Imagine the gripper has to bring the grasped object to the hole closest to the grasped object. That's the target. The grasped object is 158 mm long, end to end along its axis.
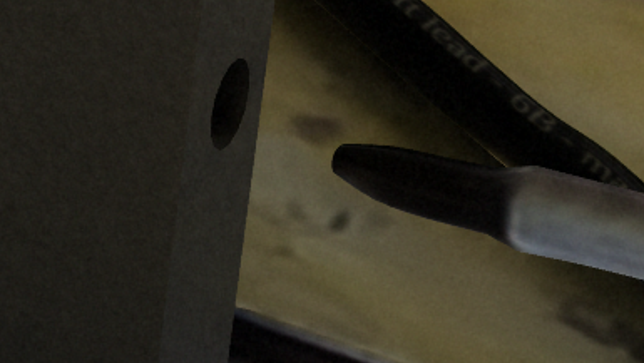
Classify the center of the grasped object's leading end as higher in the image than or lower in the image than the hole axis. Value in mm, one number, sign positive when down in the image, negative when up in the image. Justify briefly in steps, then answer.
Leading end at [335, 158], hole at [230, 104]
Gap along the axis ≈ 14.8 mm
Pushed straight in, it lands at [219, 126]
Its miss has a component of 23.5 px down in the image
Scale that way ≈ 8.57 px/mm
Offset = 23.5 / 8.57 = 2.7 mm
=> 2.7
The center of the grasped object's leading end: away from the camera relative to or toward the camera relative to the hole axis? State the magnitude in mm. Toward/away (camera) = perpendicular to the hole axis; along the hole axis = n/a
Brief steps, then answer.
Leading end at [335, 158], hole at [230, 104]
Gap along the axis ≈ 14.8 mm
Pushed straight in, it lands at [219, 126]
Its miss has a component of 4.6 px toward the camera
Scale that way ≈ 2.83 px/mm
Offset = 4.6 / 2.83 = 1.6 mm
=> 1.6 mm toward
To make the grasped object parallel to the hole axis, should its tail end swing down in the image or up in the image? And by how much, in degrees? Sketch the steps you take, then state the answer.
Leading end at [335, 158]
30 mm back along its center line: [577, 224]
If it were straight, that would be at [578, 224]
The difference has a component of 0.4 px down in the image
At about 8.81 px/mm, that's 0.4 / 8.81 = 0.0 mm
Its tail end leans asin(0.0 / 30) = 0° that way
=> 0 deg
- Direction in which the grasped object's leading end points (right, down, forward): [-0.92, -0.26, 0.30]
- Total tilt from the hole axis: 1 deg
